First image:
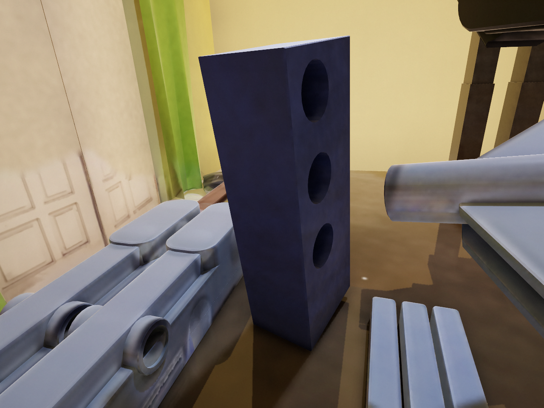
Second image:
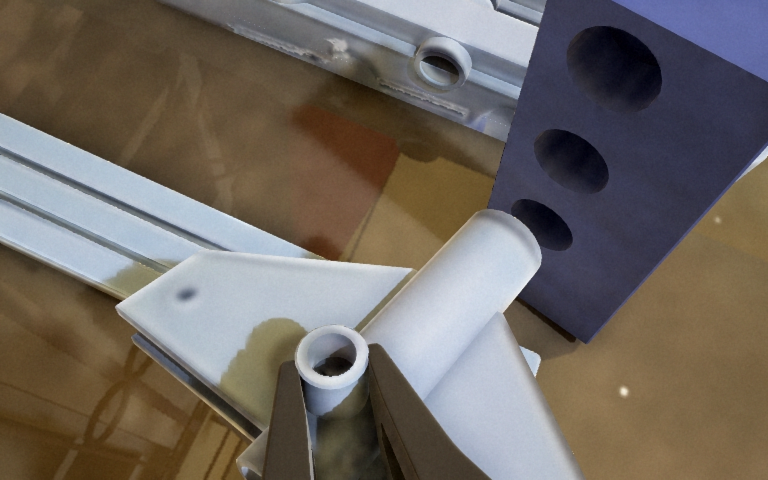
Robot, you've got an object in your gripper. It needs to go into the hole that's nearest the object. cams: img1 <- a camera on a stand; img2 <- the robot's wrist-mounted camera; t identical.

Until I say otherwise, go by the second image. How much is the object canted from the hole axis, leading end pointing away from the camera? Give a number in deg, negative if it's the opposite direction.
11

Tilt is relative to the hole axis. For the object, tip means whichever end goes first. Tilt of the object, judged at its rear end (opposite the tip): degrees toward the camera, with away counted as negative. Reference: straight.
11°

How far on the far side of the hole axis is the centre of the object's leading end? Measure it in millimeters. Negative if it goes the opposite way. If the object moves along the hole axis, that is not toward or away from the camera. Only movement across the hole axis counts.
2.0

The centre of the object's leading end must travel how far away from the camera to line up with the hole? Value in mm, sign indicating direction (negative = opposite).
-2.0
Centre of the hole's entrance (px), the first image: (320, 178)
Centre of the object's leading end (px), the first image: (392, 193)
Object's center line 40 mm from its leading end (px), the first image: (517, 190)
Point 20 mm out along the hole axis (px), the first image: (363, 184)
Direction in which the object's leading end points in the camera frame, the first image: [-0.79, 0.00, 0.61]
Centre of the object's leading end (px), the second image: (504, 242)
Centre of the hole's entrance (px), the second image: (570, 162)
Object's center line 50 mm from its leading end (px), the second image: (392, 369)
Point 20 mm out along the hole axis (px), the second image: (531, 208)
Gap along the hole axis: 32.4 mm
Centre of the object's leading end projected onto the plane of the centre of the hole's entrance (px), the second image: (567, 165)
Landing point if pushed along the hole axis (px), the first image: (320, 182)
